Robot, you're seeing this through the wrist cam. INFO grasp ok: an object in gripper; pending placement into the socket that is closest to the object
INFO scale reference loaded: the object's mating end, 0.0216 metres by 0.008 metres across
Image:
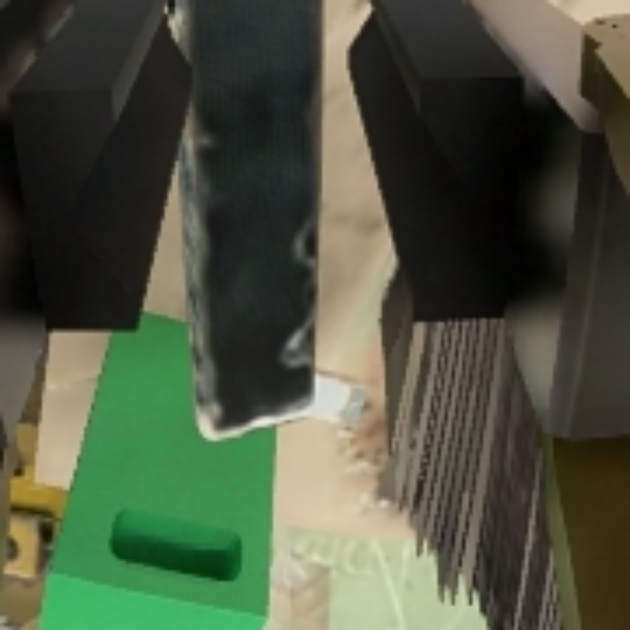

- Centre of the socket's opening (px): (177, 545)
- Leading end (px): (255, 421)
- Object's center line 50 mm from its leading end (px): (249, 181)
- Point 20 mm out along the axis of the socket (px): (197, 485)
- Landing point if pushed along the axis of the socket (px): (212, 537)
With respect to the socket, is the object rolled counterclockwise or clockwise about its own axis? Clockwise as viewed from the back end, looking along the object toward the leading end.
Counterclockwise
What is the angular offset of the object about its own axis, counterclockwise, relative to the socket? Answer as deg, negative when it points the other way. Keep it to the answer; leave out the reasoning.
21.5
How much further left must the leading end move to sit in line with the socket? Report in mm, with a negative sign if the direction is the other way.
6.3
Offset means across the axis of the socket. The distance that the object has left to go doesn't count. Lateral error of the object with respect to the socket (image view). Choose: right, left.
Right
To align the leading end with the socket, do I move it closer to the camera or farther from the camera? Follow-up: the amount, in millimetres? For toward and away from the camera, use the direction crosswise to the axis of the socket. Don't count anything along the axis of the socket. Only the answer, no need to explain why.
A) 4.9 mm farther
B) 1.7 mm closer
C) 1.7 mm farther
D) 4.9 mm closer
D
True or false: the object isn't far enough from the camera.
False
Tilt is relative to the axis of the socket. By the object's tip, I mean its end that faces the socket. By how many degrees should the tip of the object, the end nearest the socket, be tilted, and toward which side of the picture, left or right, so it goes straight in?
15.3° to the left
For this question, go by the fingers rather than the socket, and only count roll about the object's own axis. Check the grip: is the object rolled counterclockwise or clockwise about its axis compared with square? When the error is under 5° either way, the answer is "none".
Counterclockwise
